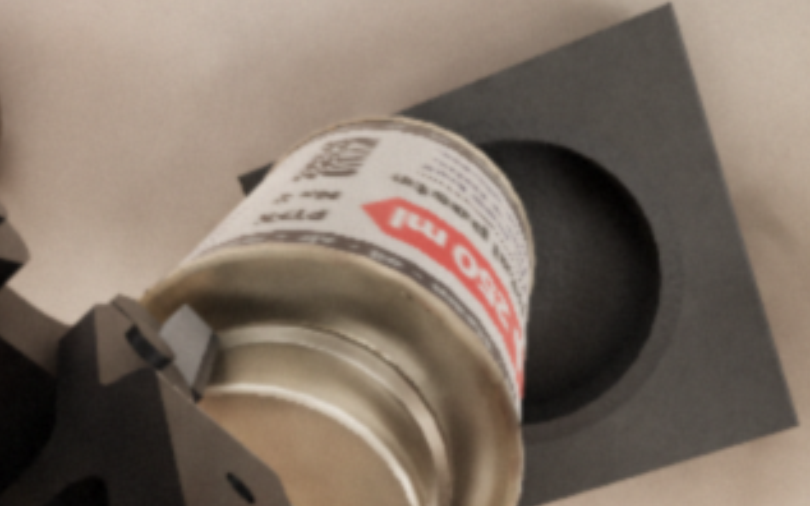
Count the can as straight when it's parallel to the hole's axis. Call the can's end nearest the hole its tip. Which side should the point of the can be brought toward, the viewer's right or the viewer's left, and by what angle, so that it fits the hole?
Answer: The viewer's left, 6°

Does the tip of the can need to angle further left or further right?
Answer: Further left

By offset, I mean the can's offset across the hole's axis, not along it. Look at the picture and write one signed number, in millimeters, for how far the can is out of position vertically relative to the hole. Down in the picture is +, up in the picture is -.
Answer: -8.9 mm

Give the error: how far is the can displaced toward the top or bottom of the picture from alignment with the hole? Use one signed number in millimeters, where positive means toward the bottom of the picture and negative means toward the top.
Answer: -8.9 mm

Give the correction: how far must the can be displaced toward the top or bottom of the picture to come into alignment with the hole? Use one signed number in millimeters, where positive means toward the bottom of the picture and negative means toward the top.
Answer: +8.9 mm

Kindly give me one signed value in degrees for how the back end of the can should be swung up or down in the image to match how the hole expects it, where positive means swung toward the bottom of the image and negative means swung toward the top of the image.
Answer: -14°

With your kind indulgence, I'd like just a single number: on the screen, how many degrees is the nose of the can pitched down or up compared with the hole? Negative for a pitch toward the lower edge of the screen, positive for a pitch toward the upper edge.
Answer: +14°

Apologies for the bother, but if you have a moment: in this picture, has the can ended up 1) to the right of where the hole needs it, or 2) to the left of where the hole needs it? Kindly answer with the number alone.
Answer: 2

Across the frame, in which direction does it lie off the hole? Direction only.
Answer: left
